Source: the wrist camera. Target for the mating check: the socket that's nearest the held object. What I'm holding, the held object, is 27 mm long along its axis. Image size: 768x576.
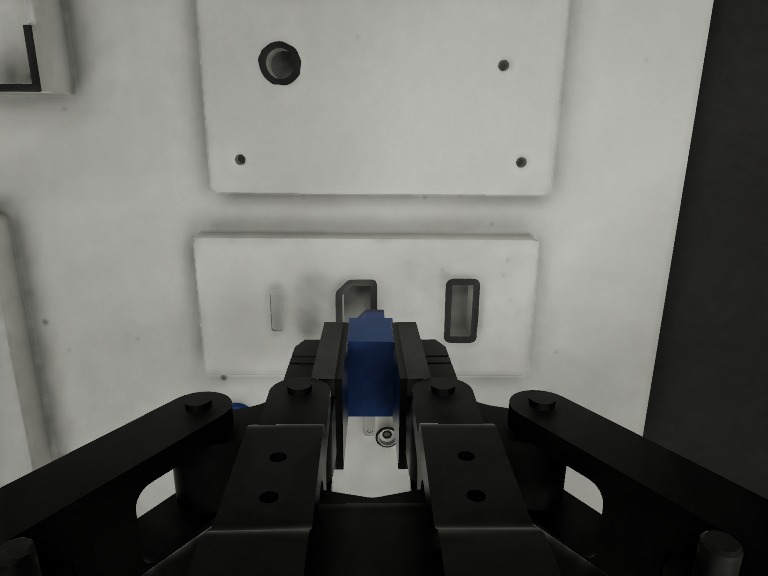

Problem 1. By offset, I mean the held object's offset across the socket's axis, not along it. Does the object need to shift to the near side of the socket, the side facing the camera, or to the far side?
far
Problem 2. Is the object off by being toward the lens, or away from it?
Toward the lens, 3 mm.
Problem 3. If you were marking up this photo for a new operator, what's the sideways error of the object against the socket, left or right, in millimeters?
Right, 5 mm
